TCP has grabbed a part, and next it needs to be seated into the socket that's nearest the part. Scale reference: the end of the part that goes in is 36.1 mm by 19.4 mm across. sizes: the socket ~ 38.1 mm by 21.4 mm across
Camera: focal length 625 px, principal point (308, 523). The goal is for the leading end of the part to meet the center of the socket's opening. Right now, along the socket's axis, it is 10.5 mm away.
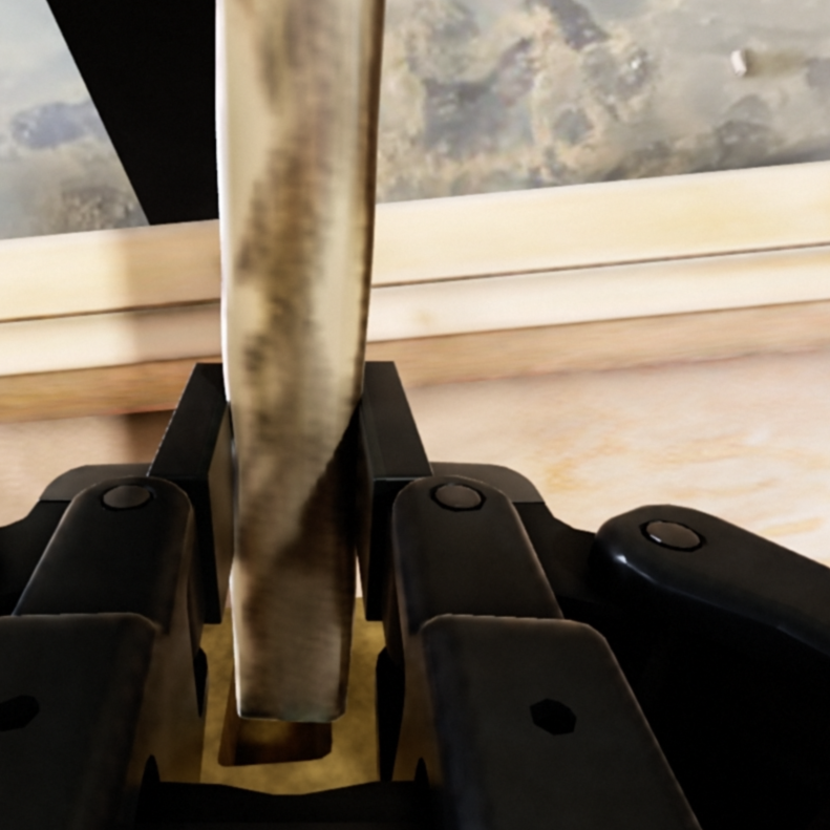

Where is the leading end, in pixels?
(298, 660)

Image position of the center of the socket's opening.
(279, 693)

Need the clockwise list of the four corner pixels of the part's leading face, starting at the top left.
(260, 610), (348, 614), (349, 726), (233, 720)

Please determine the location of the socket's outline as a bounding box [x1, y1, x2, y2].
[214, 636, 334, 767]

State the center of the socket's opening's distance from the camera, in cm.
13.3 cm

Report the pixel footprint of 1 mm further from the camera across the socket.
3.1

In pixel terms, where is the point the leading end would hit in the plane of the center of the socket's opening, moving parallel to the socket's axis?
(304, 703)

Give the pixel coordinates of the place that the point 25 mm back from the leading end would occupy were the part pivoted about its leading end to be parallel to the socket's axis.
(284, 544)

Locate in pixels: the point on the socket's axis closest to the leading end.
(273, 650)

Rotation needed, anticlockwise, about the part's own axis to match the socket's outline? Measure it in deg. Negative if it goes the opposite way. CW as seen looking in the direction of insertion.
2.8

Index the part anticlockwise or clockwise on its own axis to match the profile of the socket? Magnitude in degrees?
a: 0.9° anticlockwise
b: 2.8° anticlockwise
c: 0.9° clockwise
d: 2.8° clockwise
b

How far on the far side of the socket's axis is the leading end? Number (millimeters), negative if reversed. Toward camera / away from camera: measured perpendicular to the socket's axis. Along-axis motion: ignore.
-4

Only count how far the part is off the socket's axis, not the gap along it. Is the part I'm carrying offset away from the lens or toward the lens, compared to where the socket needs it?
It's offset toward the lens.

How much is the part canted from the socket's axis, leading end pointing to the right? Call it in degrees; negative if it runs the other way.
-6.6

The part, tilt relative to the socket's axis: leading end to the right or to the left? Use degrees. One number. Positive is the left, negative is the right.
6.6

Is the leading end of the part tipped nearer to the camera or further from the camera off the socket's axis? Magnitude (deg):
nearer, 0.9°
